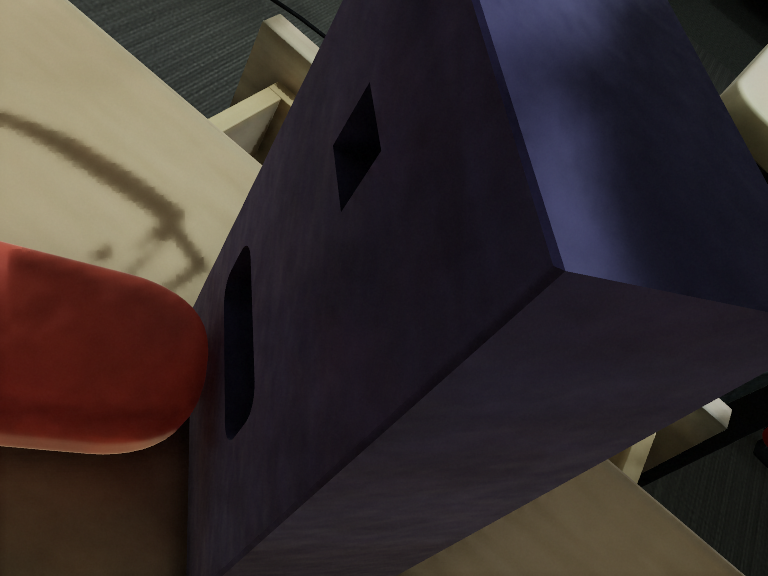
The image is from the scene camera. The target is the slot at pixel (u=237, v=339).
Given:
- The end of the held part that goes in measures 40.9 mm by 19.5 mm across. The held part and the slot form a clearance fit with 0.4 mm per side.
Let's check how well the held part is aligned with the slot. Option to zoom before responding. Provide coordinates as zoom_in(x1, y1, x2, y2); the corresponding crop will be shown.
zoom_in(0, 146, 430, 576)
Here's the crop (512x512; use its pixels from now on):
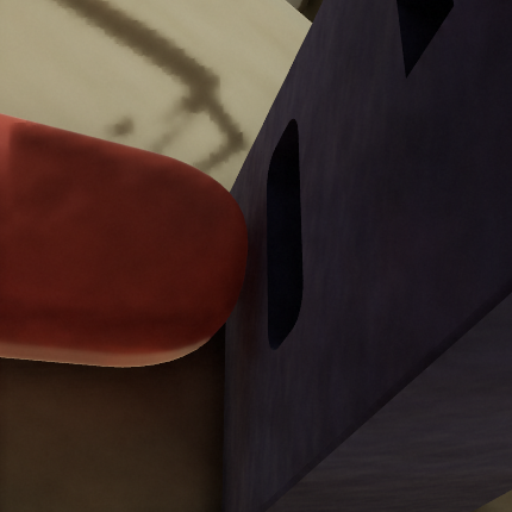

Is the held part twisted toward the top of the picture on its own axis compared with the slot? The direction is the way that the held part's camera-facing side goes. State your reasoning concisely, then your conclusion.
Across its leading end, its midline runs from x=231, y=324 to x=243, y=226
Matched to the slot, that would run from x=232, y=322 to x=241, y=229
So it's rolled about 7° toward the bottom of the picture
Answer: no

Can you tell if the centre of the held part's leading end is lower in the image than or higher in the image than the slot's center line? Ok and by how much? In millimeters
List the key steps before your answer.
Leading end at x=237, y=274, slot at x=283, y=230
Gap along the axis ≈ 2.7 mm
Pushed straight in, it lands at x=250, y=275
Its miss has a component of 48.3 px toward the bottom of the picture
Scale that way ≈ 5.32 px/mm
Offset = 48.3 / 5.32 = 9.1 mm
Answer: lower, 9.1 mm

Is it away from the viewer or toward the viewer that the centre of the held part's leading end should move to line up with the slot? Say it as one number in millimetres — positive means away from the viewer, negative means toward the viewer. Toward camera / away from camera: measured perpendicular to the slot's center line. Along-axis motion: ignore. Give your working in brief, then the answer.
Leading end at x=237, y=274, slot at x=283, y=230
Gap along the axis ≈ 2.7 mm
Pushed straight in, it lands at x=250, y=275
Its miss has a component of 26.1 px away from the viewer
Scale that way ≈ 1.33 px/mm
Offset = 26.1 / 1.33 = 19.6 mm
Answer: -19.6
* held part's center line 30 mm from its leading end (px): x=75, y=245
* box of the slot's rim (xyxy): [266, 118, 302, 348]
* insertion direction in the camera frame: [0.89, 0.15, 0.43]
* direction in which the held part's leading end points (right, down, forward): [0.88, 0.23, 0.42]
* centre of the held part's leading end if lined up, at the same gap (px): x=268, y=228
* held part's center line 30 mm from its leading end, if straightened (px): x=73, y=258
